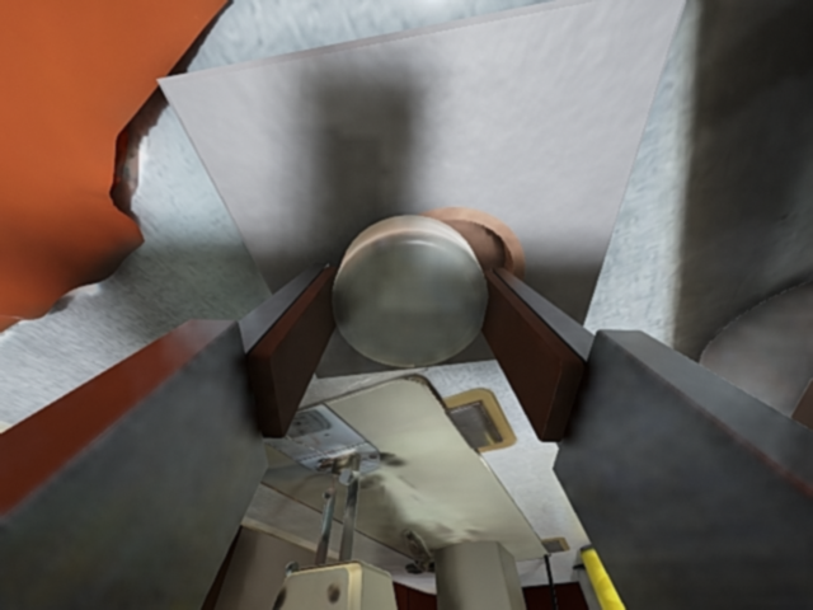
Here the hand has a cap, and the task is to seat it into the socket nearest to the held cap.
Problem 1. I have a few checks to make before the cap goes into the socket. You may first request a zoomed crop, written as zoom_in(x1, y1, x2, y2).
zoom_in(210, 130, 540, 460)
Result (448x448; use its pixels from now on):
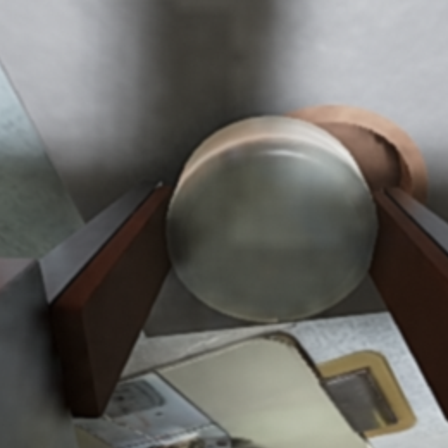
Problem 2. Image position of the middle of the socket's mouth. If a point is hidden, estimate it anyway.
(321, 207)
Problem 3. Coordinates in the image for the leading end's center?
(270, 206)
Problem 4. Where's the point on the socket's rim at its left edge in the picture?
(233, 220)
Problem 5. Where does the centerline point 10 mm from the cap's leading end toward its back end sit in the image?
(271, 230)
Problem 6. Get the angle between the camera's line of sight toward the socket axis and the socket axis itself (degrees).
35.2°
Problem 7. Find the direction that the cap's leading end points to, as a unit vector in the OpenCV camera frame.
[-0.02, -0.55, 0.83]
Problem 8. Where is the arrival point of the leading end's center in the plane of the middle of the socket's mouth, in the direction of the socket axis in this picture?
(270, 196)
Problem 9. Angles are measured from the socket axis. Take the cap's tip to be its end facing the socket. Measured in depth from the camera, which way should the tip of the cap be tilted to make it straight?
Toward the camera
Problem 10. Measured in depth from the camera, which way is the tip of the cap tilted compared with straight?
Away from the camera
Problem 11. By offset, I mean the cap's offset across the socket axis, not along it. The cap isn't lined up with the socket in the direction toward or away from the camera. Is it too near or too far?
Too near
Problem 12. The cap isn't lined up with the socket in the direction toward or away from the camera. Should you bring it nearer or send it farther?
Farther
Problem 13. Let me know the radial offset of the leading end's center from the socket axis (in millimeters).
13 mm
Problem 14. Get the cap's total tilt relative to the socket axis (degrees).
5.0°
